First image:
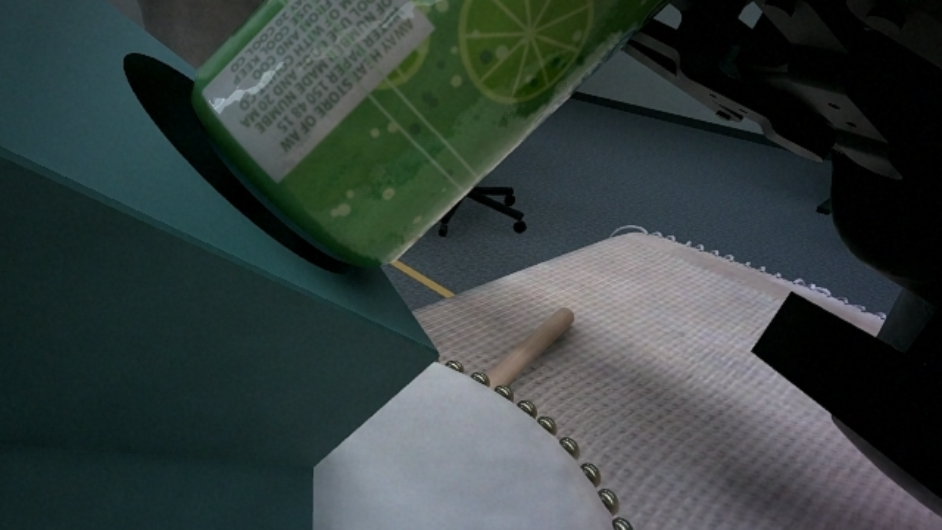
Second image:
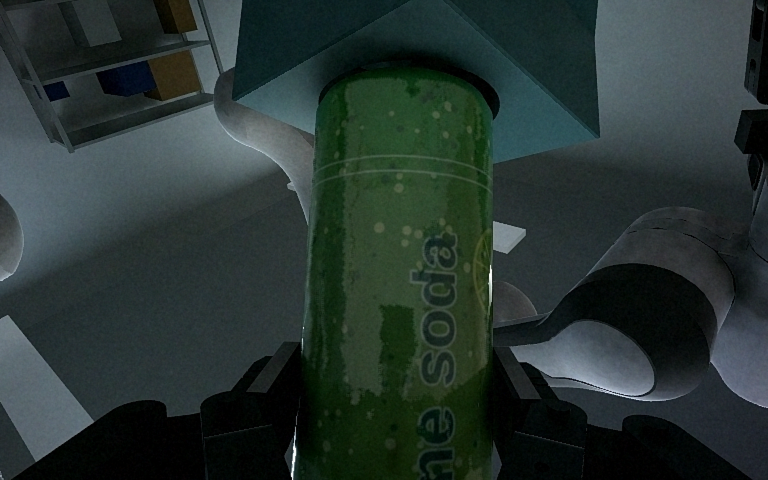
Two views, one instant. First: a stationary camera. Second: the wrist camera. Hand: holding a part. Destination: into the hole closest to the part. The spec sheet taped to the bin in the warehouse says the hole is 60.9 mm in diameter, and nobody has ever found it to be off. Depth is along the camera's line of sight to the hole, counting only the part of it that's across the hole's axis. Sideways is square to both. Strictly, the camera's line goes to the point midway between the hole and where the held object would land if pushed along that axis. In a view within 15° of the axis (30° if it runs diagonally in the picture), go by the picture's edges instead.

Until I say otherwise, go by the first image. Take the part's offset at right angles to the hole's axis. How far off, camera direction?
1.5 mm too far from the camera.

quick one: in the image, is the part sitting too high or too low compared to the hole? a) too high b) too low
b
